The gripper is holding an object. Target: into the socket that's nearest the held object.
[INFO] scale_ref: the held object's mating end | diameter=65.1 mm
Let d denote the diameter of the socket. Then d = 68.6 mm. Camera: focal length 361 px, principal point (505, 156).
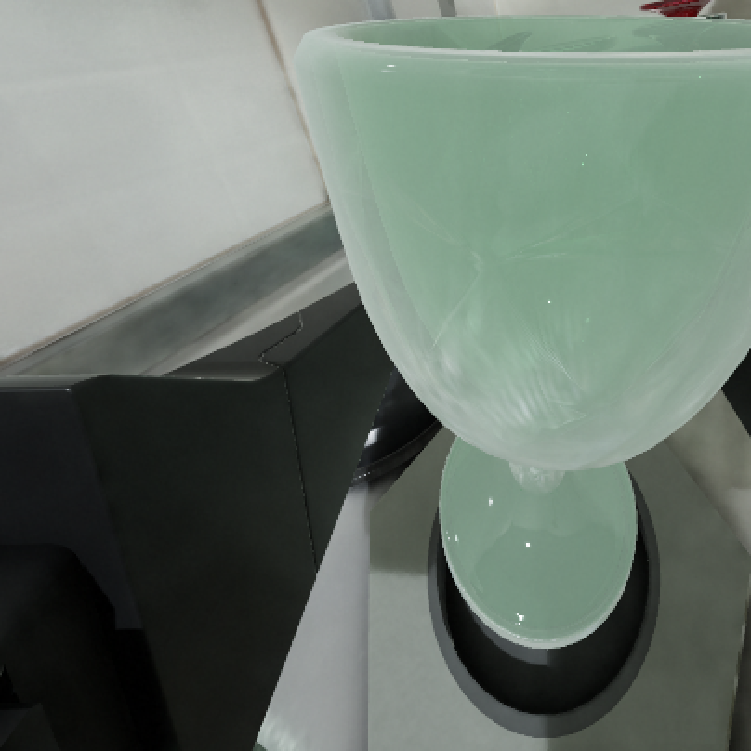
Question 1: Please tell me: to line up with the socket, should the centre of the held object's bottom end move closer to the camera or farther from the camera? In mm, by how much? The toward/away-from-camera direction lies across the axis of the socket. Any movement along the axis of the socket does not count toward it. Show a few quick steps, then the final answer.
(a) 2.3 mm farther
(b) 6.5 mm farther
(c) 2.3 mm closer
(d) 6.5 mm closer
Leading end at (535, 493), socket at (538, 530)
Gap along the axis ≈ 6.6 mm
Pushed straight in, it lands at (538, 505)
Its miss has a component of 23.9 px farther from the camera
Scale that way ≈ 3.65 px/mm
Offset = 23.9 / 3.65 = 6.5 mm
=> d

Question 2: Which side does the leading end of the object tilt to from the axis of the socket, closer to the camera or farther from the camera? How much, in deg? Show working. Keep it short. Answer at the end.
Leading end at (535, 493)
50 mm back along its center line: (540, 400)
If it were straight, that would be at (510, 387)
The difference has a component of 19.6 px closer to the camera
At about 3.14 px/mm, that's 19.6 / 3.14 = 6.2 mm
Its rear end leans asin(6.2 / 50) = 7° that way, so its leading end points farther from the camera
=> Farther, 7°

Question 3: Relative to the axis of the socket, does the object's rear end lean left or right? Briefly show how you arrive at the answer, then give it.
Leading end at (535, 493)
50 mm back along its center line: (540, 400)
If it were straight, that would be at (510, 387)
The difference has a component of 25.3 px right
At about 3.41 px/mm, that's 25.3 / 3.41 = 7.4 mm
Its rear end leans asin(7.4 / 50) = 9° that way, so its leading end points left
=> Right
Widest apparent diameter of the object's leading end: 252 px
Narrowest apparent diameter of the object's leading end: 193 px
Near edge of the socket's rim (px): (579, 706)
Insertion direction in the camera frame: [0.18, 0.93, 0.31]
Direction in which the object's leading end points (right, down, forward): [0.01, 0.92, 0.40]
